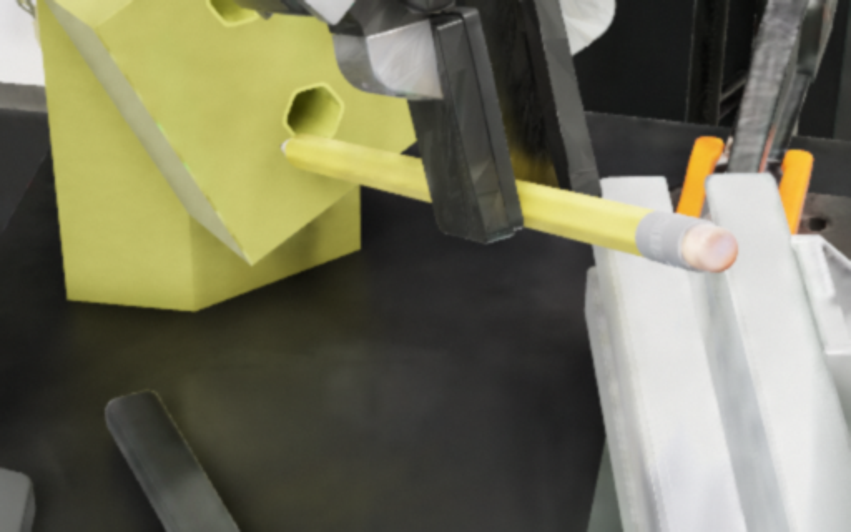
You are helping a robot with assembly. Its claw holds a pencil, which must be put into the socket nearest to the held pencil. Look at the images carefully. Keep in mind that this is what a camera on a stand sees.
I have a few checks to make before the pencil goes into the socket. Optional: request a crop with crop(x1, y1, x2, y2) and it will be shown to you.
crop(210, 50, 400, 240)
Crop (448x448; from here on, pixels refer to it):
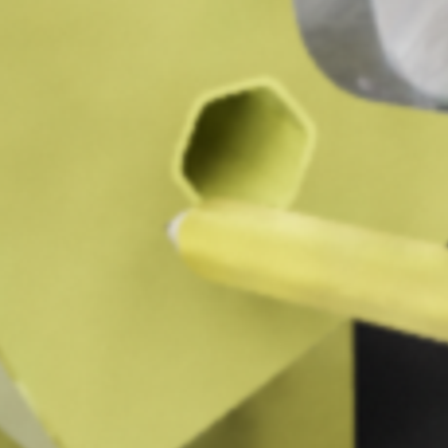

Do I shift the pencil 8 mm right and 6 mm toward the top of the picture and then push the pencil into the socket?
No. Swing the pencil's rear end 11° toward the bottom of the picture, pivoting on its leading end. Then make that move, and guide it straight in.

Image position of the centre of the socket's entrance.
(244, 151)

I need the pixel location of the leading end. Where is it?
(167, 227)

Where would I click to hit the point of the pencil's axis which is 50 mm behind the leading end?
(370, 275)

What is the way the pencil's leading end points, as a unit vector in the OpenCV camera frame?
[-0.38, -0.12, 0.92]

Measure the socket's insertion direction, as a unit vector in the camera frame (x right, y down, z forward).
[-0.42, -0.30, 0.86]

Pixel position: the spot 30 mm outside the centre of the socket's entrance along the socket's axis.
(378, 240)

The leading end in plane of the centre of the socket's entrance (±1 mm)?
Yes

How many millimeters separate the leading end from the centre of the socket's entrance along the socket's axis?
0 mm

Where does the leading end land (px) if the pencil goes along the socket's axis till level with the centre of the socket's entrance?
(166, 226)

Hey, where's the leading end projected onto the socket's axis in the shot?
(245, 152)

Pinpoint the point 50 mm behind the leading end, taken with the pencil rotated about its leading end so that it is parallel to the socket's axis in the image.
(392, 386)
